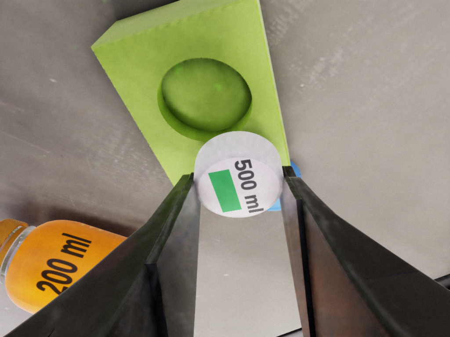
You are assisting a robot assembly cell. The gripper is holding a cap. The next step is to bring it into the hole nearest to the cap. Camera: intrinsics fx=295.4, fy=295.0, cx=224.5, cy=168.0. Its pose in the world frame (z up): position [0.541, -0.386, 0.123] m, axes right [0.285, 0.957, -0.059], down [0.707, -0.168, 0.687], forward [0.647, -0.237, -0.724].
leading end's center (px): (237, 167)
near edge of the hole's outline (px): (207, 58)
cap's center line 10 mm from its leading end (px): (238, 185)
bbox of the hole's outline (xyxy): [157, 57, 252, 141]
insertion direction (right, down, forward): [0.06, -0.69, 0.72]
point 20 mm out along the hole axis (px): (198, 136)
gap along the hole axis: 14.0 mm
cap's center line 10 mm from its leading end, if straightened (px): (237, 186)
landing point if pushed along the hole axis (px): (238, 144)

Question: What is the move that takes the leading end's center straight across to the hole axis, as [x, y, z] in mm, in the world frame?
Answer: [-21.7, -7.5, 0.0]

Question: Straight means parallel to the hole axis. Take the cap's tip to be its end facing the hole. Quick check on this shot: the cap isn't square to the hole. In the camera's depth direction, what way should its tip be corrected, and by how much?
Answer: Toward the camera, 5°

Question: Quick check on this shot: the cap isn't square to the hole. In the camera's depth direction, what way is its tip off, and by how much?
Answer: Away from the camera, 5°

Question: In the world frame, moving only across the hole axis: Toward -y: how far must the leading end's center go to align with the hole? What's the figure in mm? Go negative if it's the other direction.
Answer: +7.5

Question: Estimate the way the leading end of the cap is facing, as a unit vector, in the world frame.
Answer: [0.06, -0.07, -1.00]

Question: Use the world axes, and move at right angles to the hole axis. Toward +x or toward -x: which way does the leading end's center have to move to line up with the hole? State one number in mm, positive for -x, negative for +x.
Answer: +21.7

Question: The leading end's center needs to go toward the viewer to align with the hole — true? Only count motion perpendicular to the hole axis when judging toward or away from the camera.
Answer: yes

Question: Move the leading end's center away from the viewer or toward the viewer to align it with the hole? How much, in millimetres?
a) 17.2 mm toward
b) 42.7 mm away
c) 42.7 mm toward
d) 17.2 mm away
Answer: a

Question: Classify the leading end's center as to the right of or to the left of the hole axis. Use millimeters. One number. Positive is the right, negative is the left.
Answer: +15.1

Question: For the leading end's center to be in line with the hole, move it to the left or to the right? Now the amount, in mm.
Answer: left, 15.1 mm
